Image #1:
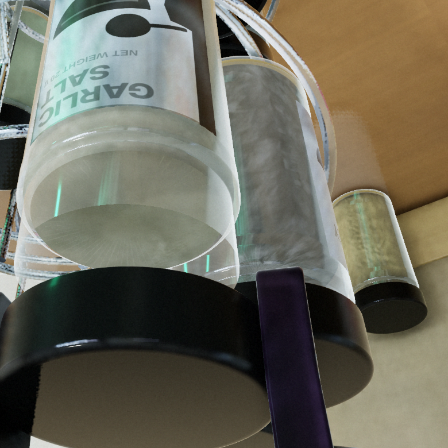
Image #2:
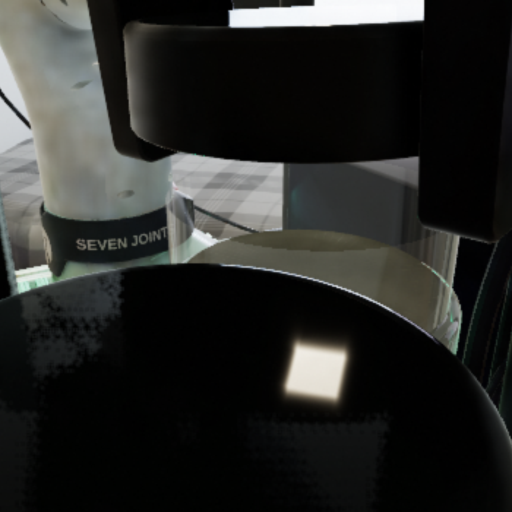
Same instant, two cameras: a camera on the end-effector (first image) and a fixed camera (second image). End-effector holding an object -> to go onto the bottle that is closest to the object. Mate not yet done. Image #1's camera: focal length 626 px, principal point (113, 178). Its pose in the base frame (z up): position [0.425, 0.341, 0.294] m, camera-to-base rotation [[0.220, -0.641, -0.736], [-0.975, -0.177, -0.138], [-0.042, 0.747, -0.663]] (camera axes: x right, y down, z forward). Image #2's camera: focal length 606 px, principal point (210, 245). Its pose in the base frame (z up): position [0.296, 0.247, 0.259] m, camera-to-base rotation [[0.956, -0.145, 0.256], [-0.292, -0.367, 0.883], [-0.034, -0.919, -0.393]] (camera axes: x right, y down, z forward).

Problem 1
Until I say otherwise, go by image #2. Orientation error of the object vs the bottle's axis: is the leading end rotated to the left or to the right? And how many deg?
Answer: 0°

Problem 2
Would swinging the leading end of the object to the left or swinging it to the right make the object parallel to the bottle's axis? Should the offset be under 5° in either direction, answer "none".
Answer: none

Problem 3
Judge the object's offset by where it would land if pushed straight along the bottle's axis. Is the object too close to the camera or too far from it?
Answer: Too close

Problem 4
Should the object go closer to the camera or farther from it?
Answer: Farther

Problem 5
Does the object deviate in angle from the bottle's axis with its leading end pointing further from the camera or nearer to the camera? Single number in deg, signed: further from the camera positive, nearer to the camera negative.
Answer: 0
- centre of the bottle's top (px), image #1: (127, 219)
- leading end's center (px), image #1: (134, 338)
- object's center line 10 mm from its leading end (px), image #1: (133, 396)
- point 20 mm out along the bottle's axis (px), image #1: (123, 311)
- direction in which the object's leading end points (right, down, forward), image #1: [0.04, -0.75, 0.66]
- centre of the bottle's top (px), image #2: (305, 275)
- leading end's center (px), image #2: (307, 116)
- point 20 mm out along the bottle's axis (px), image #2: (309, 141)
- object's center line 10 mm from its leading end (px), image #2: (309, 34)
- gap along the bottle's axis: 24 mm
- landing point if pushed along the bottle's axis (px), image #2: (302, 283)
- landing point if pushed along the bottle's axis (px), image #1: (136, 226)
